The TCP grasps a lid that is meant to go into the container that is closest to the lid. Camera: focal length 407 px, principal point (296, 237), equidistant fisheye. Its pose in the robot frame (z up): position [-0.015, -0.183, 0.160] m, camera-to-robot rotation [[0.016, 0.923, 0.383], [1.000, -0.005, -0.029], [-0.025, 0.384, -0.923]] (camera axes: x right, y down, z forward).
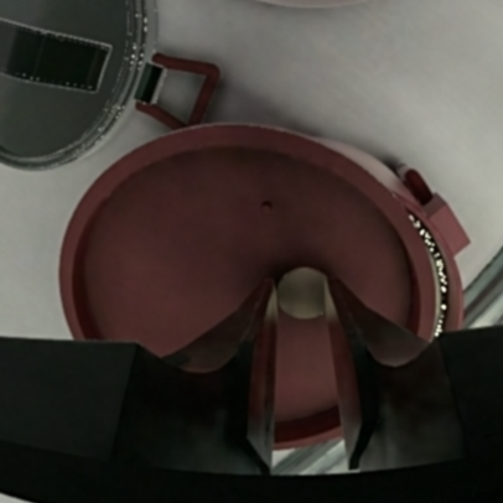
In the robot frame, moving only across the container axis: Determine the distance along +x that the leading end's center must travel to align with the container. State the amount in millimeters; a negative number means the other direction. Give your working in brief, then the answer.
Move right ≈ 24.0 mm, along [0.16, 0.99, 0.00]
Move to the far side ≈ 12.7 mm, along [0.99, -0.16, 0.00]
x: 24.0 × 0.16 + 12.7 × 0.99 = 16.4 mm
Answer: +16.4
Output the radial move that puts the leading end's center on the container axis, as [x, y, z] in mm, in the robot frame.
[16.4, 21.7, 0.0]
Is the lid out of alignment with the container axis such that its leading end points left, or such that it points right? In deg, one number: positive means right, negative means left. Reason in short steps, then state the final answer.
Leading end at (242, 307)
10 mm back along its center line: (239, 322)
If it were straight, that would be at (238, 321)
The difference has a component of 0.3 px right
At about 2.64 px/mm, that's 0.3 / 2.64 = 0.1 mm
Its back end leans asin(0.1 / 10) = 1° that way, so its leading end points left
Answer: -1
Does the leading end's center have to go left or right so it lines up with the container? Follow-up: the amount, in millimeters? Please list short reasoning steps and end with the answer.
Leading end at (242, 307), container at (297, 335)
Gap along the axis ≈ 3.8 mm
Pushed straight in, it lands at (243, 302)
Its miss has a component of 58.1 px left
Scale that way ≈ 2.42 px/mm
Offset = 58.1 / 2.42 = 24.0 mm
Answer: 24.0 mm right
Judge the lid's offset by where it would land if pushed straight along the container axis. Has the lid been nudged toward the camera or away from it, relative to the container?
Toward it
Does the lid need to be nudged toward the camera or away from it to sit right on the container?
Away from it
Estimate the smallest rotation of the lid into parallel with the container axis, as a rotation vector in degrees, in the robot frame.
[1, -1, 0]
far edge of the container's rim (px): (278, 439)
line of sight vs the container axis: 36°
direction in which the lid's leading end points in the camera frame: [0.01, -0.39, 0.92]
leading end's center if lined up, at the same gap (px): (297, 341)
